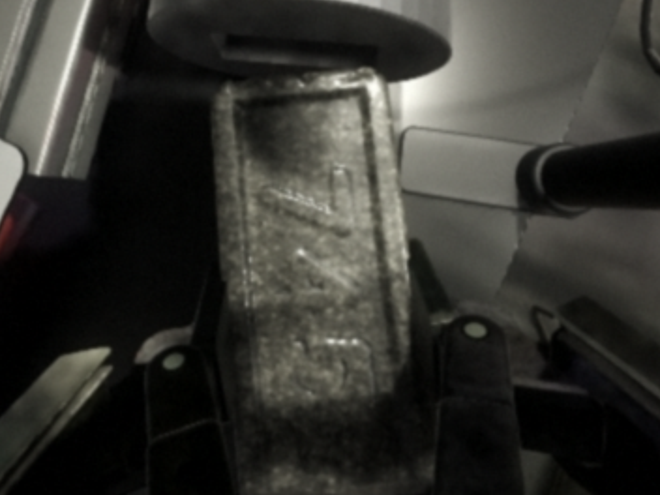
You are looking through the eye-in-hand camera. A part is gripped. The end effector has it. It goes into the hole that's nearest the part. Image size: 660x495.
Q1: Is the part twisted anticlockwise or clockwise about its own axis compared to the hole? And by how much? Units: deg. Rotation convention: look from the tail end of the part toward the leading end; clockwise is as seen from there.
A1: Anticlockwise, 1°
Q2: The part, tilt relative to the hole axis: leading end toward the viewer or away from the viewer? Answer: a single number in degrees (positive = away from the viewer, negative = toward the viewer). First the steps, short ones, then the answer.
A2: If it were straight, the part would be seen about 77° from end-on
It's seen about 77° from end-on
Its tail end leans 77 - 77 = 0°
=> 0
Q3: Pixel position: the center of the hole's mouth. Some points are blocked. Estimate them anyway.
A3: (298, 53)
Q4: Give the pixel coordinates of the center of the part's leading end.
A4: (296, 79)
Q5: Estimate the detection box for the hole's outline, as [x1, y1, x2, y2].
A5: [206, 32, 388, 71]
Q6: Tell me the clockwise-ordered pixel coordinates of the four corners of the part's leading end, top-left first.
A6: (216, 77), (372, 60), (364, 81), (232, 96)
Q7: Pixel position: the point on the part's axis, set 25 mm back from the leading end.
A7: (305, 161)
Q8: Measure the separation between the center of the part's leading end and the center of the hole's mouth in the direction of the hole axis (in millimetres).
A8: 8.9 mm
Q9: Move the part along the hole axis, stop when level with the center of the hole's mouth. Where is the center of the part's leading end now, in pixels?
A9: (299, 51)
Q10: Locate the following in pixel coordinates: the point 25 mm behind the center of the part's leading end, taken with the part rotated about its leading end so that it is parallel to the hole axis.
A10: (289, 161)
